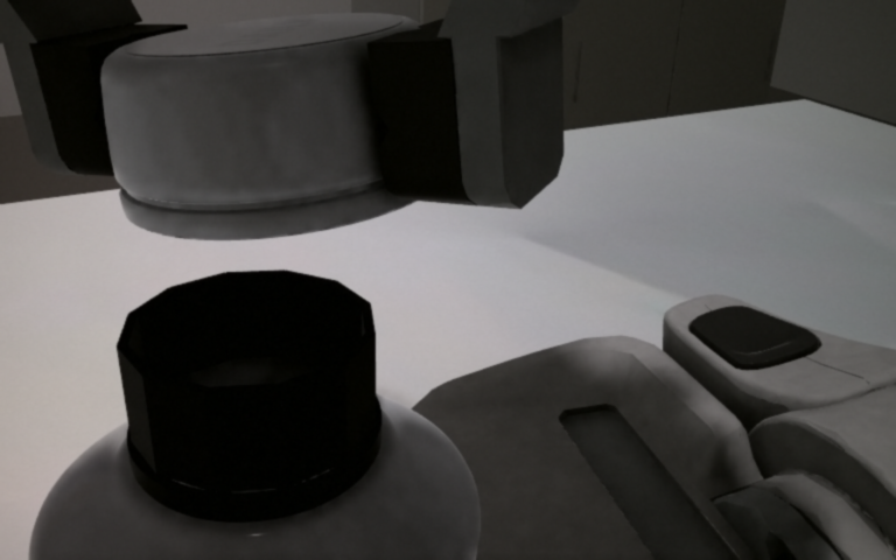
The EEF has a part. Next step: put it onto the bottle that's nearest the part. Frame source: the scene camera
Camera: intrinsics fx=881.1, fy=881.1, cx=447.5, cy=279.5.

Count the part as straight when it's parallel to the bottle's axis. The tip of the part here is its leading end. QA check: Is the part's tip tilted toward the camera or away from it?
The tip is tilted 5° toward the camera.
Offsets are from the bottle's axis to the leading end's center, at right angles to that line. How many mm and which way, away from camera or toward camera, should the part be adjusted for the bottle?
1.8 mm away from the camera.
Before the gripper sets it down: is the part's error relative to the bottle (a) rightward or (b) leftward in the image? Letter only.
a
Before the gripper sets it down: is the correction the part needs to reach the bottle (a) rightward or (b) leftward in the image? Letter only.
b
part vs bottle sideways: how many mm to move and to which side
6.3 mm, left
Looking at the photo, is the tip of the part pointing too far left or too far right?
It's pointing too far right.
